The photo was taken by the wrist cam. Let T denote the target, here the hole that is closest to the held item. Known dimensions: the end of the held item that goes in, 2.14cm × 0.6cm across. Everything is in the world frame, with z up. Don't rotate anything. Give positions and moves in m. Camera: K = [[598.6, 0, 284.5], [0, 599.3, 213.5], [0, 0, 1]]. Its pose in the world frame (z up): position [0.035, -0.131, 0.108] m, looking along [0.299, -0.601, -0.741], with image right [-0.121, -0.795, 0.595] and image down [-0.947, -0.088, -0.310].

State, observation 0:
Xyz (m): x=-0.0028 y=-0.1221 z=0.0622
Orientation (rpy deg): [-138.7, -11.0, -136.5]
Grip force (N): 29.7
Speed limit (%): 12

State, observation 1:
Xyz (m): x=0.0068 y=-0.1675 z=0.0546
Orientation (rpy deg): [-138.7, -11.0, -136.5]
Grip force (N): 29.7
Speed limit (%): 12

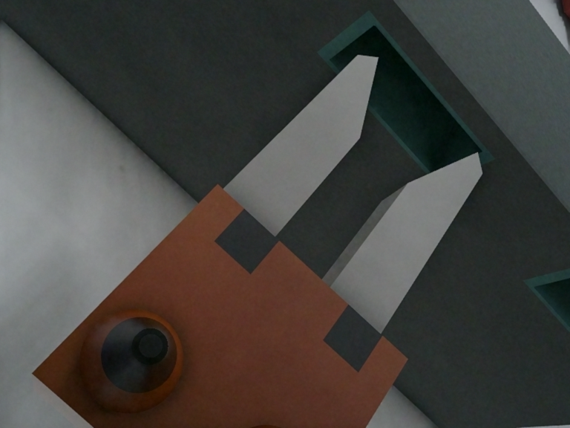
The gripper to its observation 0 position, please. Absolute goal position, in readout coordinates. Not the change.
x=-0.0028 y=-0.1221 z=0.0622
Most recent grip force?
29.7 N
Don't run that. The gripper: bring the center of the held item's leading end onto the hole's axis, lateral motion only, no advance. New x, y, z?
x=0.0054 y=-0.1692 z=0.0466
